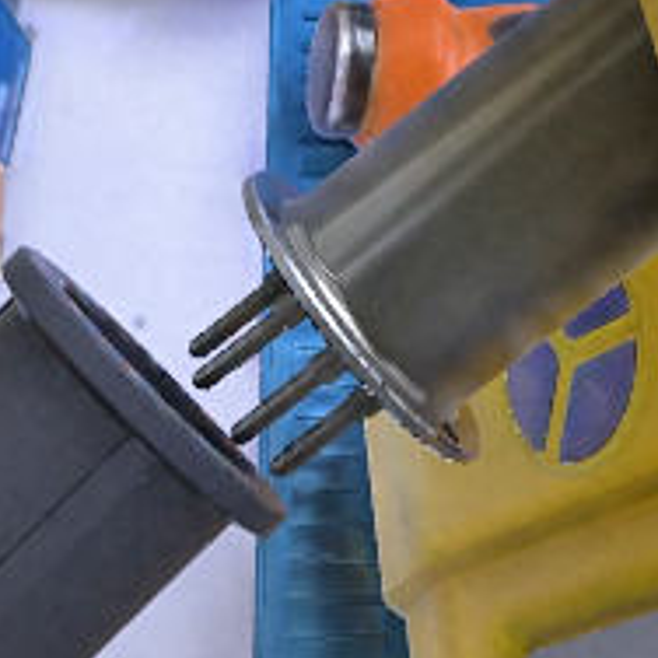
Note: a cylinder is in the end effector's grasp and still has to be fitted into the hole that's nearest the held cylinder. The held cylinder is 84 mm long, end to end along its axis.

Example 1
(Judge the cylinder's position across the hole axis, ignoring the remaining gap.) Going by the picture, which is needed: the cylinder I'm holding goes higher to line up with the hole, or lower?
higher
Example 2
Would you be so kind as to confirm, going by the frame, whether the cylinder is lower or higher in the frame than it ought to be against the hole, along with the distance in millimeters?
Lower, 6.5 mm
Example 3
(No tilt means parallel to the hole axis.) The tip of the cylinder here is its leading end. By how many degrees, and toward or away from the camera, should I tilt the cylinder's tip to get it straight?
12.7 degrees, toward the camera.
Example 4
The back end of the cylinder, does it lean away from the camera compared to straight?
No
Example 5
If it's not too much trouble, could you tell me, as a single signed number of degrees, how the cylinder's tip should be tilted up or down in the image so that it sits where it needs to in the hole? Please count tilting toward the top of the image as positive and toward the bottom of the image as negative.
-5.7°
